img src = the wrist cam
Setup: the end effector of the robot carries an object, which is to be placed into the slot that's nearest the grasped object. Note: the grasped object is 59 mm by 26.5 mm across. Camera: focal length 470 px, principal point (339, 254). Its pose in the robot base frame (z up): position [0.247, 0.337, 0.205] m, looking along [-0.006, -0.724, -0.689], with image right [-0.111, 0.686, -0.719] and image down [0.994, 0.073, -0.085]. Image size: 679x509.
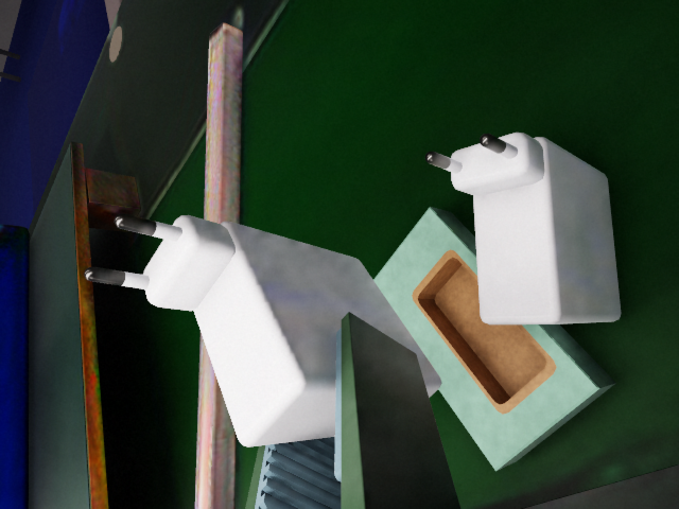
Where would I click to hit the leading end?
(376, 337)

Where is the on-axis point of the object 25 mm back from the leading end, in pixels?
(328, 332)

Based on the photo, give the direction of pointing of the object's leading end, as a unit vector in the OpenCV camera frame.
[0.67, 0.19, 0.71]

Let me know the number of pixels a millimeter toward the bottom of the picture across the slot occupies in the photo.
2.3

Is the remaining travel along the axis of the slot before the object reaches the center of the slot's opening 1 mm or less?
no

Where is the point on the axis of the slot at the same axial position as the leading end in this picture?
(388, 330)

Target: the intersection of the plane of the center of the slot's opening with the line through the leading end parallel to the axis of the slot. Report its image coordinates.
(464, 332)

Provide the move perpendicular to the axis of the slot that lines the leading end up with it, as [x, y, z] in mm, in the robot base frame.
[-3.5, 4.9, 0.0]

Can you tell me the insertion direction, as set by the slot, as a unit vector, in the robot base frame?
[0.00, 0.00, -1.00]

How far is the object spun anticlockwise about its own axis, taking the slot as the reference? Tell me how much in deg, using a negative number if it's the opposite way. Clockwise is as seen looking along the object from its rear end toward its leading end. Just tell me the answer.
0

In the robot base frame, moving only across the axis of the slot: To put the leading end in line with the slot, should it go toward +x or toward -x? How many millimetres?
3.5 mm -x

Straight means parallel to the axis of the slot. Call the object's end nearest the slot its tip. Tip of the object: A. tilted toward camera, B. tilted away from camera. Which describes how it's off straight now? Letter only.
B

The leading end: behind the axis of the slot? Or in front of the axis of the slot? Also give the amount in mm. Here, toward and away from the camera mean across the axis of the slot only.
5.6 mm behind
